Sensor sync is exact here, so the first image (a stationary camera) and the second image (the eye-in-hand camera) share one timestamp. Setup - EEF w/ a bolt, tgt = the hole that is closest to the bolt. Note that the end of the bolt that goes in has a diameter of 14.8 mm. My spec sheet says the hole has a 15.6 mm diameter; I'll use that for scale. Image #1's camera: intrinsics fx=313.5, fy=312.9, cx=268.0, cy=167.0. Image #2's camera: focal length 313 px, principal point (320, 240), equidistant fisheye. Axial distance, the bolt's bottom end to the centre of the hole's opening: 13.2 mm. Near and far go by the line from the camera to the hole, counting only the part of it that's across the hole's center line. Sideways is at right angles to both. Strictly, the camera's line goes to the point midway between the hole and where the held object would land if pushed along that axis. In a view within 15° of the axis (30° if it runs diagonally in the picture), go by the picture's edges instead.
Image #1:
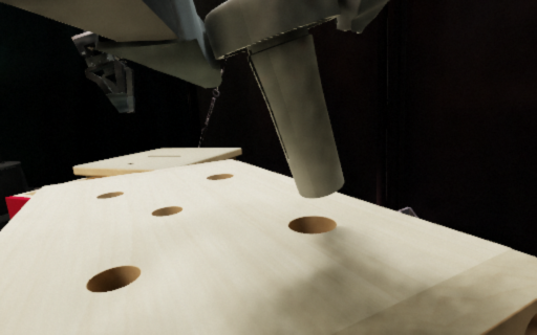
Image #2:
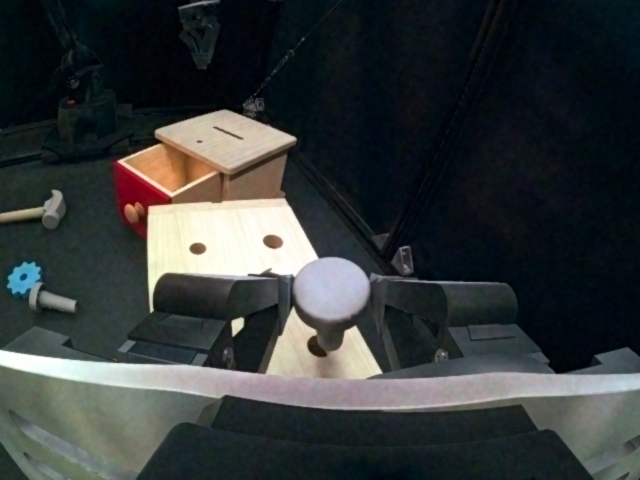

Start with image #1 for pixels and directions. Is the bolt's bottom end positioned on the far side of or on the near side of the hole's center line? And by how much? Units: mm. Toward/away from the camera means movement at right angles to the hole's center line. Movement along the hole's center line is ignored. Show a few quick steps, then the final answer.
Image #1: lower end at (321, 187), hole at (312, 224)
Image #2: lower end at (330, 340), hole at (319, 346)
Let g be the gap along the axis, d the offset away from image #1's camera, and s the offset to the right in image #1
s ≈ 3.3 mm
In image #1 it looks 11.3 mm out along the axis: 0.93 g + 0.37 d - 0.01 s = 11.3
In image #2 it looks 5.7 mm out along the axis: 0.55 g + 0.82 d + 0.16 s = 5.7
Solving: g = 13.2 mm, d = -2.5 mm
Answer: near side, 2.5 mm
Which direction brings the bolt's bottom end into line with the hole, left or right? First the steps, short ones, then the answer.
Lower end at (321, 187), hole at (312, 224)
Gap along the axis ≈ 13.2 mm
Pushed straight in, it lands at (322, 227)
Its miss has a component of 10.4 px right
Scale that way ≈ 3.14 px/mm
Offset = 10.4 / 3.14 = 3.3 mm
Answer: left
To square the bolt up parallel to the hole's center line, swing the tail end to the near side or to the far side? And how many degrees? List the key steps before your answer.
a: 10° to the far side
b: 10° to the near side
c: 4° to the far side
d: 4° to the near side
If it were straight, the bolt would be seen about 75° from end-on
It's seen about 65° from end-on
Its tail end leans 75 - 65 = 10° to the near side, so its lower end points to the far side
Answer: a
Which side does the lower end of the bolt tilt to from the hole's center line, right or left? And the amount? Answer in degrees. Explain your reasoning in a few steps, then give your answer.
Lower end at (321, 187)
50 mm back along its center line: (270, 18)
If it were straight, that would be at (314, 14)
The difference has a component of 42.9 px left
At about 3.74 px/mm, that's 42.9 / 3.74 = 11.5 mm
Its tail end leans asin(11.5 / 50) = 13° that way, so its lower end points right
Answer: right, 13°
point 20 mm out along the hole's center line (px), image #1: (309, 164)
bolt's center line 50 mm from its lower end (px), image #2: (331, 292)
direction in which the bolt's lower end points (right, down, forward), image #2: [0.02, 0.68, 0.74]
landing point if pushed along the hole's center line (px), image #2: (324, 351)
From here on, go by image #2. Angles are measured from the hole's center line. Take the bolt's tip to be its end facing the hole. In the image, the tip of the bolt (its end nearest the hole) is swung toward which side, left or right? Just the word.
right
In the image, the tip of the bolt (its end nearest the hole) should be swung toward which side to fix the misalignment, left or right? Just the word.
left
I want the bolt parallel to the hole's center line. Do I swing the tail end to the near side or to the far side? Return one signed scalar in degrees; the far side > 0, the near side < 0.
13
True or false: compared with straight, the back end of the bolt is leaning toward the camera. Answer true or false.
true
